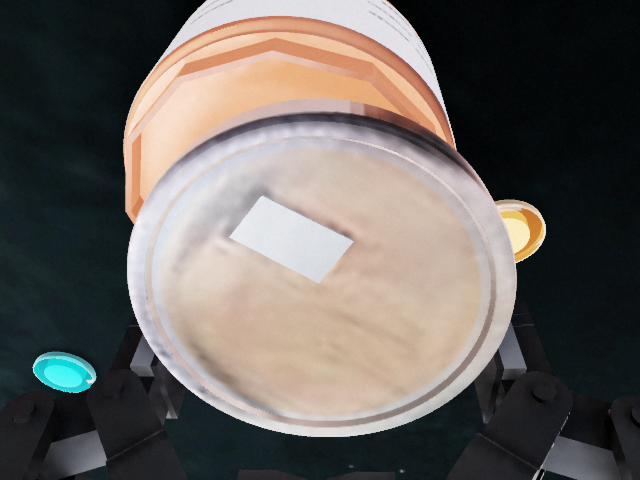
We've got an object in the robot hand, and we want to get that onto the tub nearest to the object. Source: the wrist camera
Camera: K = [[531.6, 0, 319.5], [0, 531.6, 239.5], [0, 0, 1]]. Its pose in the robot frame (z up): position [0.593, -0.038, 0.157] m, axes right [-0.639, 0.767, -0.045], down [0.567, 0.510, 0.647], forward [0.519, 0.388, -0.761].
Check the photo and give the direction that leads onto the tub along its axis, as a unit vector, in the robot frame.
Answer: [0.00, 0.00, -1.00]
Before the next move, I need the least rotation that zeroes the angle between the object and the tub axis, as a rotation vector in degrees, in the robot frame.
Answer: [-8, 8, 0]
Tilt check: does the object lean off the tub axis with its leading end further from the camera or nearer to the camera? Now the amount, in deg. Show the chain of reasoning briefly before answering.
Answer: If it were straight, the object would be seen about 45° from end-on
It's seen about 33° from end-on
Its back end leans 45 - 33 = 12° nearer to the camera, so its leading end points further from the camera
Final answer: 12° further
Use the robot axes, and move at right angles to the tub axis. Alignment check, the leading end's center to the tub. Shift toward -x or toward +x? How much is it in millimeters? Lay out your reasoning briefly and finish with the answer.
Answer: Move to the right ≈ -10.0 mm, along [-0.56, 0.83, 0.00]
Move further from the camera ≈ -10.1 mm, along [0.83, 0.56, 0.00]
x: -10.0 × -0.56 + -10.1 × 0.83 = -2.8 mm
Final answer: 2.8 mm -x
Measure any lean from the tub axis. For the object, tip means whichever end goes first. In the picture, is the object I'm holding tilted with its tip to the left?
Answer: No
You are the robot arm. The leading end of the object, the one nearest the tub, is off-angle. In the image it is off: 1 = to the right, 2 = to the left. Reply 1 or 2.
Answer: 1
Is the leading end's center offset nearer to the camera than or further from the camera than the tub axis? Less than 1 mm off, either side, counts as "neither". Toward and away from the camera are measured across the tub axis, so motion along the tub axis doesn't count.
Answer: Further
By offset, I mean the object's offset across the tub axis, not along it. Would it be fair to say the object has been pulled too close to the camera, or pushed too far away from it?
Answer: pushed
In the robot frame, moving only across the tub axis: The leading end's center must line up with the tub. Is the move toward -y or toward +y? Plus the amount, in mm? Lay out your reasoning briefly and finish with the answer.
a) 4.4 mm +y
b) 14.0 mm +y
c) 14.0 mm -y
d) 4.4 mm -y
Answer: Move to the right ≈ -10.0 mm, along [-0.56, 0.83, 0.00]
Move further from the camera ≈ -10.1 mm, along [0.83, 0.56, 0.00]
y: -10.0 × 0.83 + -10.1 × 0.56 = -14.0 mm
Final answer: c
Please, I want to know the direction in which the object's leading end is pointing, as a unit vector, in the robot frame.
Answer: [0.15, 0.13, -0.98]
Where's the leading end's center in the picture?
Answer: [320, 278]
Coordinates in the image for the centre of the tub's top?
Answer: [285, 212]
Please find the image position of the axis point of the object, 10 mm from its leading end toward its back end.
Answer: [318, 302]
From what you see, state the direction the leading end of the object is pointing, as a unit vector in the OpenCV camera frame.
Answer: [0.05, -0.48, 0.87]
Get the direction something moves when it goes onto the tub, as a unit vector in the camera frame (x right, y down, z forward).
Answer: [0.05, -0.65, 0.76]
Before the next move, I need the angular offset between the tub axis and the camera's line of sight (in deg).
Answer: 38
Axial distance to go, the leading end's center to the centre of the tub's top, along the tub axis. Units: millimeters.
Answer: 10.9 mm
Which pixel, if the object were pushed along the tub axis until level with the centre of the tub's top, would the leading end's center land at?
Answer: [322, 248]
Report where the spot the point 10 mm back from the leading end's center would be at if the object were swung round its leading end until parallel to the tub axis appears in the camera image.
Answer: [318, 309]
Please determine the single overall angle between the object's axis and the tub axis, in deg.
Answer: 11
